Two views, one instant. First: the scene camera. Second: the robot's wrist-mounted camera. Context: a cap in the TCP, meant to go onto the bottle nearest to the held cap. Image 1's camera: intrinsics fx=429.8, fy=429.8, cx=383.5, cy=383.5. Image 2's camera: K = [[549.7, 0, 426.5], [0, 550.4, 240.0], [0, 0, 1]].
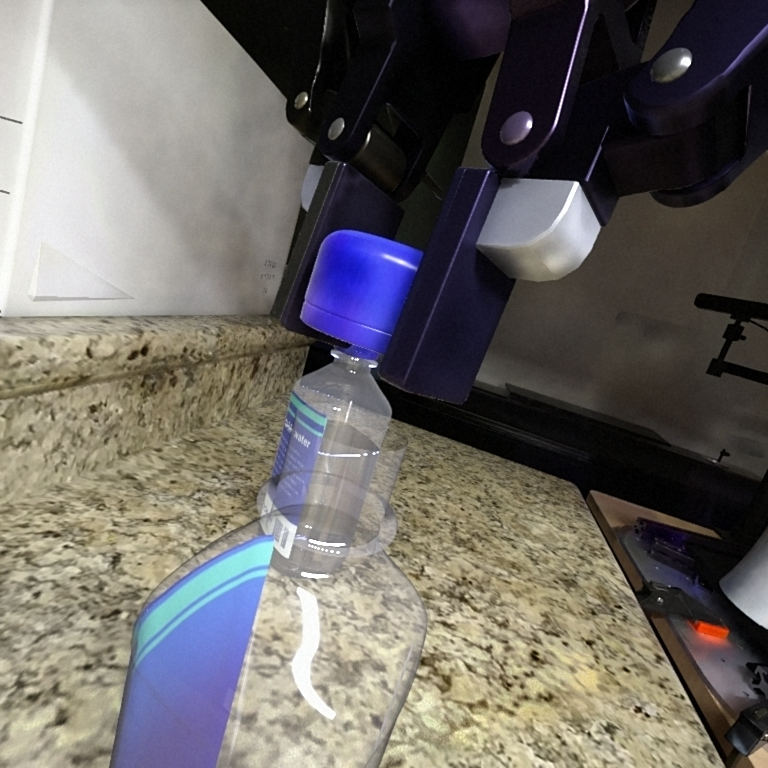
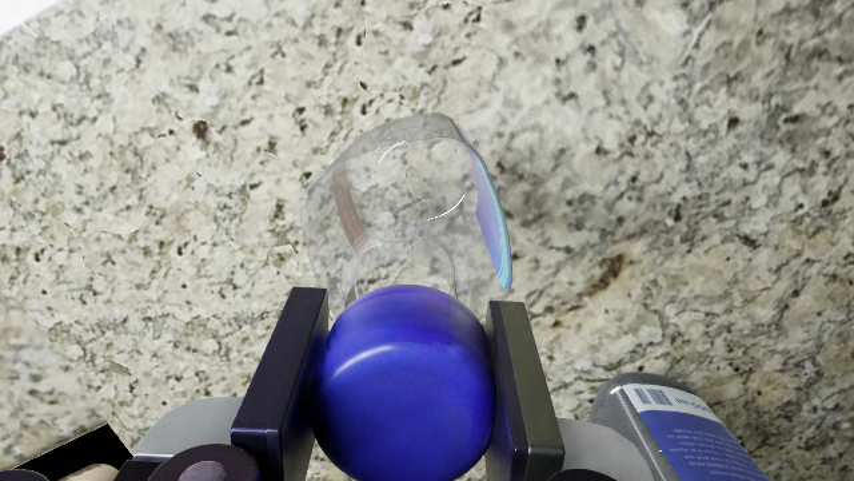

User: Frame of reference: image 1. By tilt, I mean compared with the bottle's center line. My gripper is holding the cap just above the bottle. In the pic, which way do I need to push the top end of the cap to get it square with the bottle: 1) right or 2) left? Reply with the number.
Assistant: 2
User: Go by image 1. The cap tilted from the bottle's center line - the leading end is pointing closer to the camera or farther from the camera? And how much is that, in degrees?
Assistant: 1 deg closer
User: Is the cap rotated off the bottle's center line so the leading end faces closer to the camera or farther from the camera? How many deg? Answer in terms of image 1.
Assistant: 1 deg closer
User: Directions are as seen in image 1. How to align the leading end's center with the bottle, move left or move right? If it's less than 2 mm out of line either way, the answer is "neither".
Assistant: neither
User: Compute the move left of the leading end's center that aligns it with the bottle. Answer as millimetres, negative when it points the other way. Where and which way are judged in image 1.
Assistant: -1.5
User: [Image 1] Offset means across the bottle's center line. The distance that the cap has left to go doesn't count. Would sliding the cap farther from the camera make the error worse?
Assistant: Yes
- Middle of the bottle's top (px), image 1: [331, 499]
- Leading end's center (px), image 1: [370, 340]
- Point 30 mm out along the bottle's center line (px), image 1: [367, 376]
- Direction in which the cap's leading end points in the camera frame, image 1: [-0.31, 0.93, 0.20]
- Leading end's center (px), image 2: [408, 359]
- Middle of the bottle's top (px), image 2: [404, 285]
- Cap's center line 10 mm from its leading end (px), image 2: [405, 390]
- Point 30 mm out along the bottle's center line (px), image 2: [399, 341]
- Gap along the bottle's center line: 37.5 mm
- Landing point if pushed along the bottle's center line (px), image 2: [412, 284]
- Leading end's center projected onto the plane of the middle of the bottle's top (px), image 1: [325, 495]
